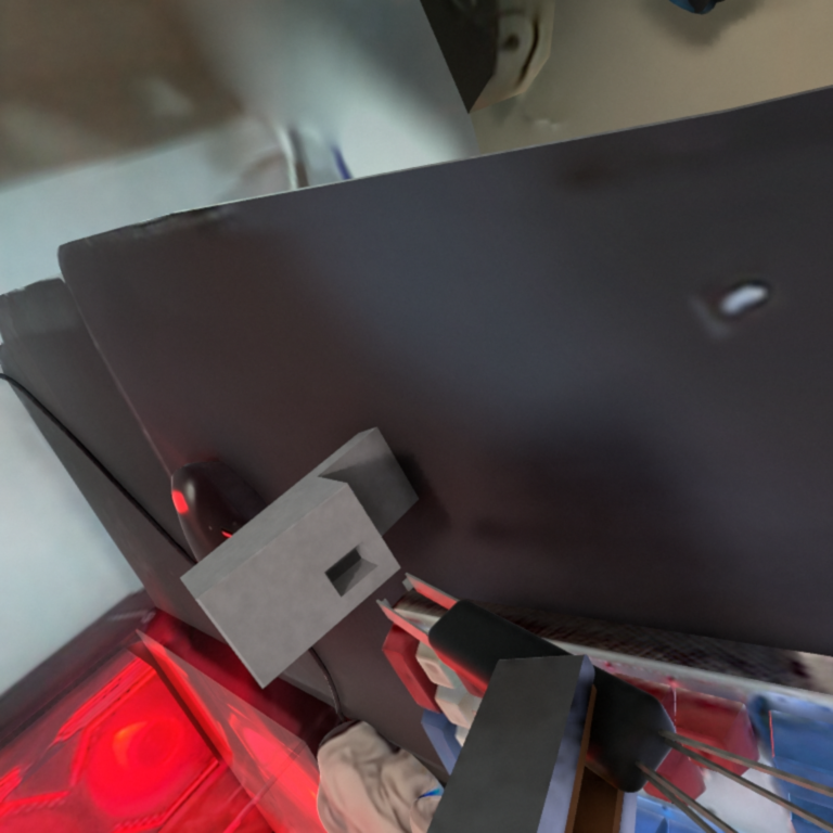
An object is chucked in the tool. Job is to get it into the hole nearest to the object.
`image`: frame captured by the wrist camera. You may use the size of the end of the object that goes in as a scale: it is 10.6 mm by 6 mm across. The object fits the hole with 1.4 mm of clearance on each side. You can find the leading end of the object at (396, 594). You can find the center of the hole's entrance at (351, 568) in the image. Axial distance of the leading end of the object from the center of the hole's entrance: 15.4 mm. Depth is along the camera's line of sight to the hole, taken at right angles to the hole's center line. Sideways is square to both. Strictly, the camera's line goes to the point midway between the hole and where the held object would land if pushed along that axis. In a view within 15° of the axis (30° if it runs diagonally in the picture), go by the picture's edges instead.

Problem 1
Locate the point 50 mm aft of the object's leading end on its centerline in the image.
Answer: (515, 667)

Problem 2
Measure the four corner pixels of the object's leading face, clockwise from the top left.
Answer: (375, 600), (405, 571), (417, 588), (387, 617)

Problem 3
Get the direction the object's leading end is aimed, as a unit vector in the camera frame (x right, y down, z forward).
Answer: [-0.47, -0.02, 0.88]

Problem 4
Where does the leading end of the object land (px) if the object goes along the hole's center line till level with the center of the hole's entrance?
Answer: (371, 581)

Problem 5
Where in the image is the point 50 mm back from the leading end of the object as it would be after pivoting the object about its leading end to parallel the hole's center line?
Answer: (518, 657)

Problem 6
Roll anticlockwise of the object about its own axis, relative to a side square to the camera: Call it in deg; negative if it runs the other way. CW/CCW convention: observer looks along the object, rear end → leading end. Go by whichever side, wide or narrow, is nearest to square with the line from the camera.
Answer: -20

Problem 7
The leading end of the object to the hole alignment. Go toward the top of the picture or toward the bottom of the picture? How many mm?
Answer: Up, 0.6 mm

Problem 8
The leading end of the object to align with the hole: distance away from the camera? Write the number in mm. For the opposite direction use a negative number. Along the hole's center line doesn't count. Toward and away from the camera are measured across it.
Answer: -7.1

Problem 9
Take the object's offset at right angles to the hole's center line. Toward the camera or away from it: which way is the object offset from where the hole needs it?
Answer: Away

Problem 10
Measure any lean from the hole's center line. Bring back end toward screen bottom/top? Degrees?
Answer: Toward screen top, 2°

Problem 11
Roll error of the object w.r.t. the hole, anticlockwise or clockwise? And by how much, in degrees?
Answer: Anticlockwise, 2 degrees

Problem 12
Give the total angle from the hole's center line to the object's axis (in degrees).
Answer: 2 degrees
